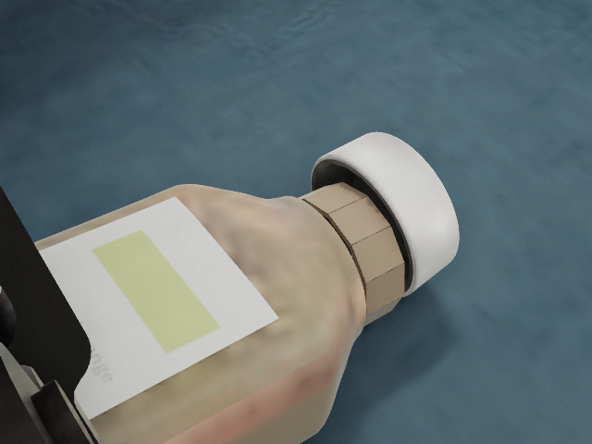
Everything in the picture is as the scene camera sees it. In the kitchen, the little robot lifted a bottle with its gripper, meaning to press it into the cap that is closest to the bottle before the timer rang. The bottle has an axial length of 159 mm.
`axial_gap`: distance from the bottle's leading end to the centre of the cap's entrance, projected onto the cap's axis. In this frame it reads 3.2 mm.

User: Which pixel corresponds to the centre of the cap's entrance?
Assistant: (359, 228)
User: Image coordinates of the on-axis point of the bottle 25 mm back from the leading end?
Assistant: (276, 288)
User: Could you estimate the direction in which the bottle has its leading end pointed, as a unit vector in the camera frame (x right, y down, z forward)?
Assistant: [0.81, -0.36, 0.46]
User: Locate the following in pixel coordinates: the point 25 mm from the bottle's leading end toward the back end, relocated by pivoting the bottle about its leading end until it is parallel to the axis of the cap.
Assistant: (277, 299)
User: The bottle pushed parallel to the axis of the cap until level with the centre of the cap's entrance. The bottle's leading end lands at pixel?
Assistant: (366, 241)
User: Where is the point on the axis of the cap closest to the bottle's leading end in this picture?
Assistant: (349, 235)
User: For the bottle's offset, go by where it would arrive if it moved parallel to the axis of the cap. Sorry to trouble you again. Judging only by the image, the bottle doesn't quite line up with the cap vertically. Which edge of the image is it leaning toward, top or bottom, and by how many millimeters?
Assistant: Bottom, 3.8 mm
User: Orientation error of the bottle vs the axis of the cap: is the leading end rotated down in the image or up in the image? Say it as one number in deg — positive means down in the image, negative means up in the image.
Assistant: 6
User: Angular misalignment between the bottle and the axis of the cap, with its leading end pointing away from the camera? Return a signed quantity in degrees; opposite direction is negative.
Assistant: 7
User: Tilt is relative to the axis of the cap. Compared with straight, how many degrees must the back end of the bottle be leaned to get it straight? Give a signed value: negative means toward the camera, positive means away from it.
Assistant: +7°
